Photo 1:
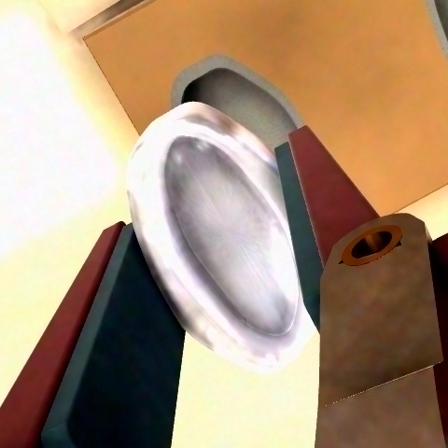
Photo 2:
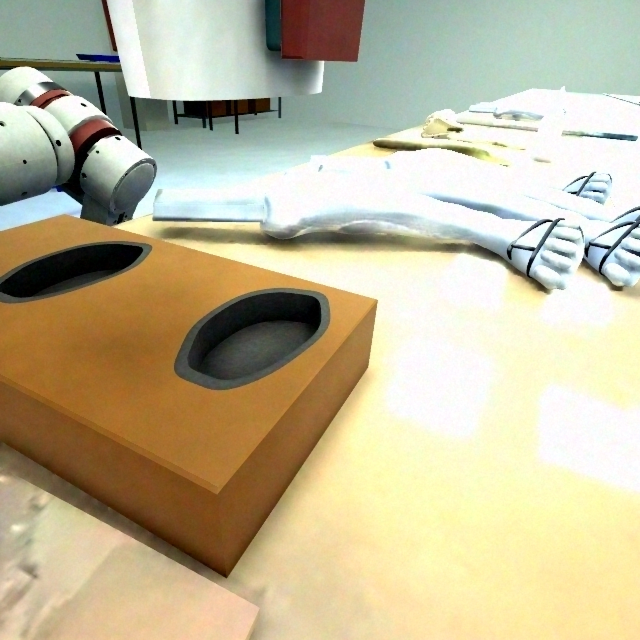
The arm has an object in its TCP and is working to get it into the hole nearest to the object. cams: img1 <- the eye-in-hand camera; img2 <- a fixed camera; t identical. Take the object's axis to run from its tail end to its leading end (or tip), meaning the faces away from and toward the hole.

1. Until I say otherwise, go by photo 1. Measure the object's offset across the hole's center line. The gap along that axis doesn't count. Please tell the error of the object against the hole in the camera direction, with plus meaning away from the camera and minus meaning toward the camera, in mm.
-5.6 mm

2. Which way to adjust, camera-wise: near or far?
Far.

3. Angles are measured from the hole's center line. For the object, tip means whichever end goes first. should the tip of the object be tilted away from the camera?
no

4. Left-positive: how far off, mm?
4.0 mm

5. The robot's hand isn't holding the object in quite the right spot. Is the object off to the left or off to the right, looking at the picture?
It's off to the left.

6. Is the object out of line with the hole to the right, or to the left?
left
